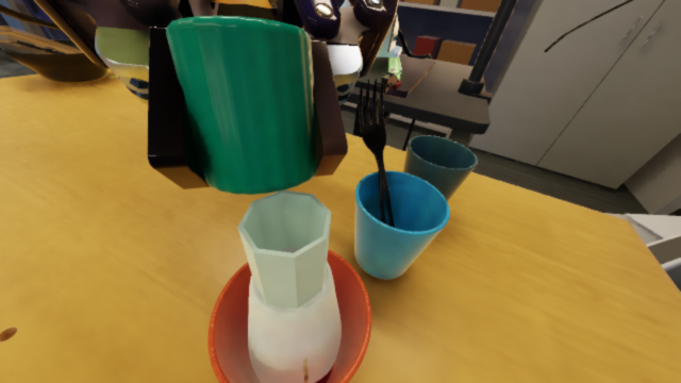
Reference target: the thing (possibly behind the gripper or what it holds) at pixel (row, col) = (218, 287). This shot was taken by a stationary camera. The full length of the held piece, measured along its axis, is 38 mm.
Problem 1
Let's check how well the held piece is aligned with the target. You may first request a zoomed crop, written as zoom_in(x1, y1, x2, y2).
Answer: zoom_in(120, 0, 450, 330)
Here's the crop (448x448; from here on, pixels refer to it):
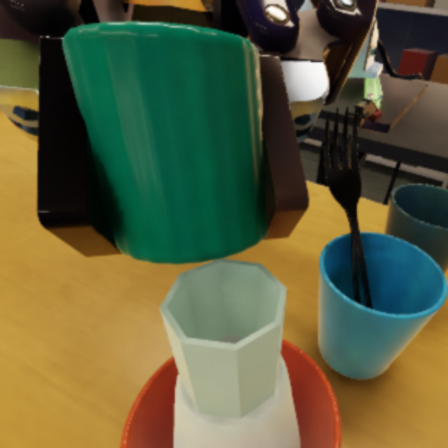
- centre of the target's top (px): (226, 297)
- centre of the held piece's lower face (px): (198, 235)
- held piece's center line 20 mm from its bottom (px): (184, 146)
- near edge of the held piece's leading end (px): (198, 266)
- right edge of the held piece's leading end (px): (269, 227)
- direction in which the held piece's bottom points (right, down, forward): [0.00, 0.90, 0.44]
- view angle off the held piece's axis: 69.9°
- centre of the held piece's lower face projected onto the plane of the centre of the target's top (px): (202, 264)
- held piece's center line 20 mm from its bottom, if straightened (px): (187, 152)
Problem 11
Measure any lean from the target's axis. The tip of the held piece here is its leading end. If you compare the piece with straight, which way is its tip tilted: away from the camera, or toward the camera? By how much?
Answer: Toward the camera, 15.0 degrees
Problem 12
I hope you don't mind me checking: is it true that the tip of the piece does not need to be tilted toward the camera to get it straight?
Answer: Yes
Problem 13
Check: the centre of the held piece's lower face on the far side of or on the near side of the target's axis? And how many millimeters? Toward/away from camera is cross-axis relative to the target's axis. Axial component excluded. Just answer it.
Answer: 12.5 mm to the far side
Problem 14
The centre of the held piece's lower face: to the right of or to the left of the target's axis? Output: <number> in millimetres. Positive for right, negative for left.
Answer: -4.9
